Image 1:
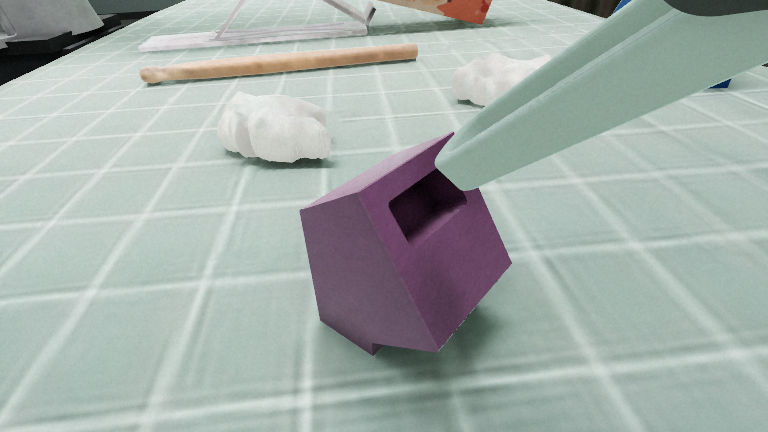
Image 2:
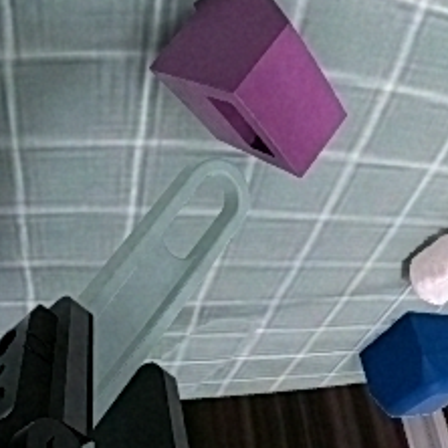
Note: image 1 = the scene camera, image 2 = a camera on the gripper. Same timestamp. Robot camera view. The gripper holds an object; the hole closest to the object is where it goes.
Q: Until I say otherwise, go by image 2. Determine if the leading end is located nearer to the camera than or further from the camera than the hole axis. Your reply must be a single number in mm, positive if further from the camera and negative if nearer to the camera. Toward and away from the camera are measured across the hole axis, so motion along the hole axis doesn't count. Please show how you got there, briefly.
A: Image 2: leading end at [233, 169], hole at [241, 126]
Image 1: leading end at [455, 159], hole at [431, 203]
Let g be the gap along the axis, d the offset away from image 2's camera, and s the offset to the right in image 2
s ≈ 5.4 mm
In image 2 it looks 10.2 mm out along the axis: 0.97 g + 0.25 d = 10.2
In image 1 it looks -8.0 mm across the axis (down is positive): 0.51 d - 0.86 s = -8.0
Solving: g = 12.2 mm, d = -6.6 mm
Answer: -6.6
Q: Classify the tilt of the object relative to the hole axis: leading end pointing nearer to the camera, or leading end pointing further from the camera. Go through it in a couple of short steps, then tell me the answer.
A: If it were straight, the object would be seen about 80° from end-on
It's seen about 66° from end-on
Its rear end leans 80 - 66 = 14° nearer to the camera, so its leading end points further from the camera
Answer: Further
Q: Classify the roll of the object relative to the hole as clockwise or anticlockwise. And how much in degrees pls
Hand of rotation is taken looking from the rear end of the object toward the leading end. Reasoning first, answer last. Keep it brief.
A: Across its leading end, its midline runs from [221, 155] to [245, 183]
Matched to the hole, that would run from [224, 155] to [241, 182]
So it's rolled about 14° anticlockwise
Answer: Anticlockwise, 14 degrees
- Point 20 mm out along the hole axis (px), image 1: [501, 187]
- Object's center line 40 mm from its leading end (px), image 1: [636, 53]
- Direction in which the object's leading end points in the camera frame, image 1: [-0.45, 0.23, 0.87]
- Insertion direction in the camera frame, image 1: [-0.63, 0.14, 0.76]
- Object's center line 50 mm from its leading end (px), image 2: [116, 322]
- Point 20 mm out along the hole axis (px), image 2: [198, 181]
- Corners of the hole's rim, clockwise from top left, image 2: [203, 94], [232, 103], [277, 159], [249, 146]
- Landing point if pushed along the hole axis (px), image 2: [260, 134]
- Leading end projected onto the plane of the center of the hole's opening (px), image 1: [415, 172]
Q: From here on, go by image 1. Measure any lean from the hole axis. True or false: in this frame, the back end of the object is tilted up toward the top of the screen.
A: True
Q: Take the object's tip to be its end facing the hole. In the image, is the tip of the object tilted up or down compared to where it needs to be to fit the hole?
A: down
